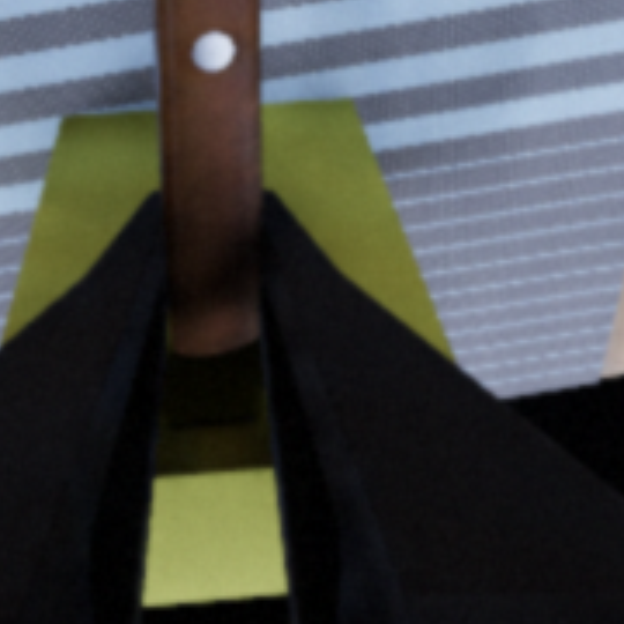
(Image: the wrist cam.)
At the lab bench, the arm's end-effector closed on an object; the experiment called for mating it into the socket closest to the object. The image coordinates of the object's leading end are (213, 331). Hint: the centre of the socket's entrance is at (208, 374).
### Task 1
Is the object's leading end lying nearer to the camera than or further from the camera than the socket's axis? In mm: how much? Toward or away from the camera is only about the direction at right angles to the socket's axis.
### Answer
6.3 mm further
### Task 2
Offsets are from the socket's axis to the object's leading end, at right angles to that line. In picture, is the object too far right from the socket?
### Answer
Yes
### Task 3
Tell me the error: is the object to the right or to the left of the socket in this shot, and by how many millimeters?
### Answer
To the right, 1.4 millimeters
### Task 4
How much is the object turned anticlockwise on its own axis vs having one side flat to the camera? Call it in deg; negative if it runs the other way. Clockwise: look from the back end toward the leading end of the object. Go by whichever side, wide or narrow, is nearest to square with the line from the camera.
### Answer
10
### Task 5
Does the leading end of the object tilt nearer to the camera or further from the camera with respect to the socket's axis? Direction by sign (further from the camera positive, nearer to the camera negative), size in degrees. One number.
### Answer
-5
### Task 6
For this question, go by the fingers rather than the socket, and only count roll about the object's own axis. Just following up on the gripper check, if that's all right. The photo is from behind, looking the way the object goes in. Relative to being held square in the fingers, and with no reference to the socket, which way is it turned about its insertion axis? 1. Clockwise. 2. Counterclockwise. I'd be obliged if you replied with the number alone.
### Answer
2
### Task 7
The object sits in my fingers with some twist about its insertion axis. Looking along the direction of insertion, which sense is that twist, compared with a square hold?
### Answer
Counterclockwise
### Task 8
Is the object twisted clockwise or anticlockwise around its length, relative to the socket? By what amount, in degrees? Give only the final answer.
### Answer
9° anticlockwise
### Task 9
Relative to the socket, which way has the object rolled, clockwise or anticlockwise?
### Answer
anticlockwise
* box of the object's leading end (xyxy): [175, 302, 251, 361]
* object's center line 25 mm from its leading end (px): (210, 228)
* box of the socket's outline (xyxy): [142, 324, 277, 432]
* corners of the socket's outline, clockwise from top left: (147, 333), (265, 324), (277, 421), (142, 432)
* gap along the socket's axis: 2.5 mm
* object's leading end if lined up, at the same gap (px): (207, 366)
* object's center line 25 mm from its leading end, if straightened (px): (207, 237)
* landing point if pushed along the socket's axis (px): (213, 339)
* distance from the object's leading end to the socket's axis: 6.5 mm
